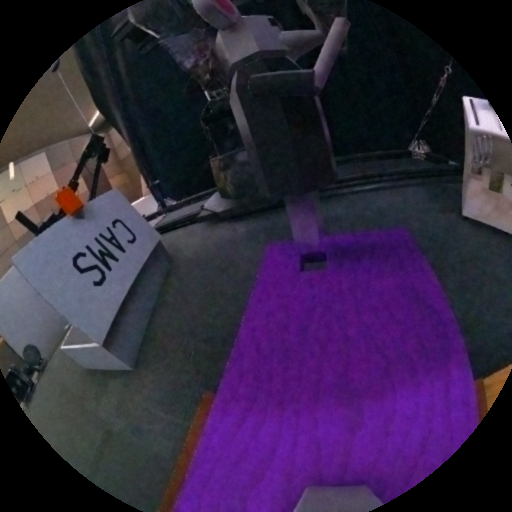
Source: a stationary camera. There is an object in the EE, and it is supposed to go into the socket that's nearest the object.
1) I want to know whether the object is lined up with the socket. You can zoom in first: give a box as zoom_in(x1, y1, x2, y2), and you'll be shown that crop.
zoom_in(270, 130, 430, 290)
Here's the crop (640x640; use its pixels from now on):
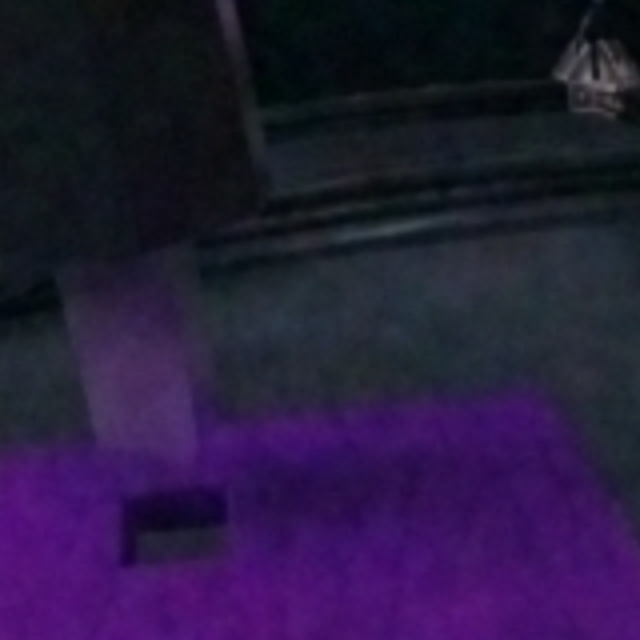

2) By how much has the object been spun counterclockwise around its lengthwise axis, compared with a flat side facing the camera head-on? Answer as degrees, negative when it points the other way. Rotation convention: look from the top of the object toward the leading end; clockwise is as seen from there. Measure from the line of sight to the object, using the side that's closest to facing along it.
-18

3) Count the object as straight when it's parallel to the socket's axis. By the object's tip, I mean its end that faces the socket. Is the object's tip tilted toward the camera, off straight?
Yes.

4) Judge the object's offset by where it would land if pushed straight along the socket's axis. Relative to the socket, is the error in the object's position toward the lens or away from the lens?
Toward the lens

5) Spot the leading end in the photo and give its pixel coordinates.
(167, 458)

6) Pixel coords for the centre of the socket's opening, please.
(177, 521)

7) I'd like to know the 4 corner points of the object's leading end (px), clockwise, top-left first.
(138, 437), (214, 436), (199, 481), (117, 480)

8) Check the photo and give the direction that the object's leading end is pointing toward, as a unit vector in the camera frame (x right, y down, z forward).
[0.29, 0.82, 0.49]

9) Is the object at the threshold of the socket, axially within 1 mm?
no

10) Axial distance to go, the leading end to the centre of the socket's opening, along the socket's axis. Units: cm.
0.9 cm

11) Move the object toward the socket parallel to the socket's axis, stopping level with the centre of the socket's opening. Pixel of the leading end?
(180, 530)

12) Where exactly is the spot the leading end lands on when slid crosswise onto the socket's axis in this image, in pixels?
(164, 450)
